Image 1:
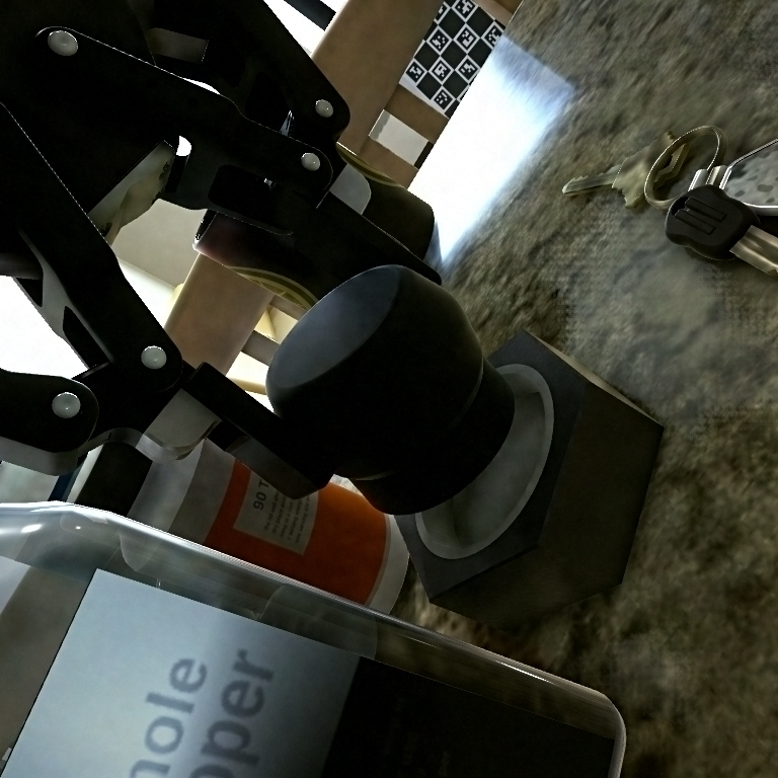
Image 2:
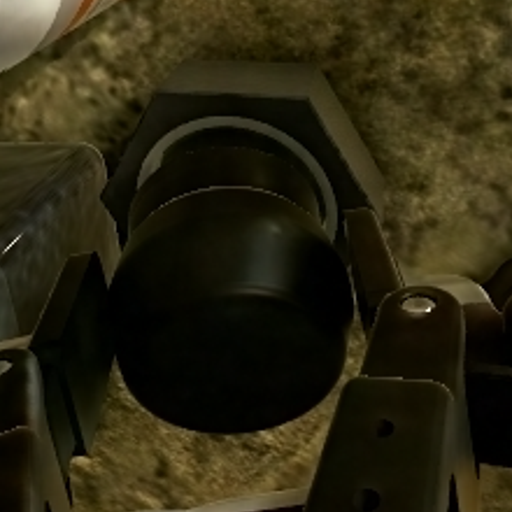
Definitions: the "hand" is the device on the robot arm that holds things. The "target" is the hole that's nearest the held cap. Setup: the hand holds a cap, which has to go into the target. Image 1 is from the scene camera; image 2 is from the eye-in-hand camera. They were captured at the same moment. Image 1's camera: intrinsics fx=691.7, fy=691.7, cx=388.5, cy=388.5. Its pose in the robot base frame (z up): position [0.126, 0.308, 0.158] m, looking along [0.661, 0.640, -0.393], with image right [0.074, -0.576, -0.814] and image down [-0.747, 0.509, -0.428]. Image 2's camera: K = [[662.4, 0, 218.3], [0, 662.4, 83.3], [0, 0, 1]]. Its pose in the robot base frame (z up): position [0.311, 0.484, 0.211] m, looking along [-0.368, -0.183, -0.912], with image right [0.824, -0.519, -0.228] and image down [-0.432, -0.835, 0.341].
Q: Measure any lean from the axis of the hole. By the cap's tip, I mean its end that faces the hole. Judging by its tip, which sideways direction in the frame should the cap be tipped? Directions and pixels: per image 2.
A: Right
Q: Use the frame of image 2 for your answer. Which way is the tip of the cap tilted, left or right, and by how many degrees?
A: Left, 17.8 degrees
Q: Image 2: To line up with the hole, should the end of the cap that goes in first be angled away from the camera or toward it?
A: away
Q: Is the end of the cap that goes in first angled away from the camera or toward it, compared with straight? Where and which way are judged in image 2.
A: toward
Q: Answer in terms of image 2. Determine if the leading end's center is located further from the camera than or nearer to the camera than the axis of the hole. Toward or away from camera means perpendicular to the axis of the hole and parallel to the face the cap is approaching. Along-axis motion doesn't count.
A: nearer
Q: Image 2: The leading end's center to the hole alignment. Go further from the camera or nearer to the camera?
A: further
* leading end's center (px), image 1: x=435, y=439
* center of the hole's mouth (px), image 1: x=477, y=457
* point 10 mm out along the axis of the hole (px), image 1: x=447, y=442
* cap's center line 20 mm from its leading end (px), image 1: x=389, y=389
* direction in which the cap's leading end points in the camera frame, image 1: [0.60, 0.65, 0.46]
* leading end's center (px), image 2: x=223, y=223
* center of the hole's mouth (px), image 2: x=233, y=210
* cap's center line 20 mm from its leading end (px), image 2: x=228, y=284
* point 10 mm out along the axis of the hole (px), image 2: x=225, y=231
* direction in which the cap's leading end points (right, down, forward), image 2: [-0.04, -0.50, 0.86]
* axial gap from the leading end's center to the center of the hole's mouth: 11.8 mm
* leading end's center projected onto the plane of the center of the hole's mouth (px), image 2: x=233, y=199
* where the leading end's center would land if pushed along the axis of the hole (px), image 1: x=470, y=456
